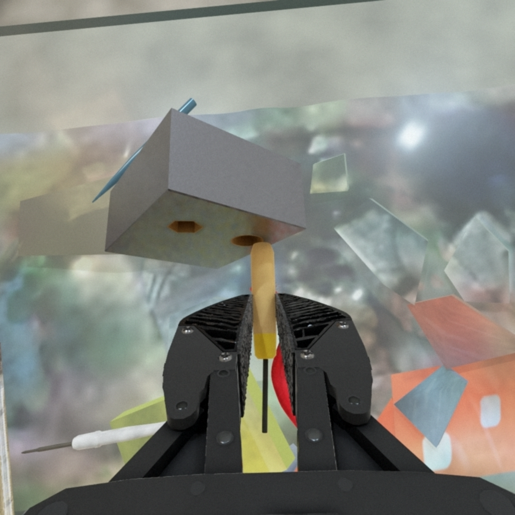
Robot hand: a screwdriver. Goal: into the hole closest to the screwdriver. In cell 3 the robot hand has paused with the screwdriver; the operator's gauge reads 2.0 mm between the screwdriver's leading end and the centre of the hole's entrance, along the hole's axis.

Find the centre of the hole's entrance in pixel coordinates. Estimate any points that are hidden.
(247, 240)
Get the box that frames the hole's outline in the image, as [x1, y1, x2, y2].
[231, 235, 262, 245]
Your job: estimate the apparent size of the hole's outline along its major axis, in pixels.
30 px
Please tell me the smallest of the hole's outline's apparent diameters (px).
10 px
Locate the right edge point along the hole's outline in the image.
(262, 240)
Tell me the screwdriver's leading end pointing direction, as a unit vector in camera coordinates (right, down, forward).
[-0.03, -0.96, 0.29]
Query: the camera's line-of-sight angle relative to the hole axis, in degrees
70°
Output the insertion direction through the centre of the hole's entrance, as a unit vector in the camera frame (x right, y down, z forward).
[-0.04, -0.95, 0.30]
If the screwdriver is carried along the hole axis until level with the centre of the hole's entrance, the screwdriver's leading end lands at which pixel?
(261, 241)
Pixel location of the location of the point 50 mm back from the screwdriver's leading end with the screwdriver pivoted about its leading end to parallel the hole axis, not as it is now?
(266, 335)
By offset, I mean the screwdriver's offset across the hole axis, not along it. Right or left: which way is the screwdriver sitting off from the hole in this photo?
right
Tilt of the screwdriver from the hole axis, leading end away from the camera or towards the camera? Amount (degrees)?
0°
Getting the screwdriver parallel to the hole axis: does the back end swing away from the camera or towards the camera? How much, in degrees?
0°
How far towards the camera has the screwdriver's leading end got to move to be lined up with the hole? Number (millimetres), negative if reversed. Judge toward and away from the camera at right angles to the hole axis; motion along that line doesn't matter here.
2.3
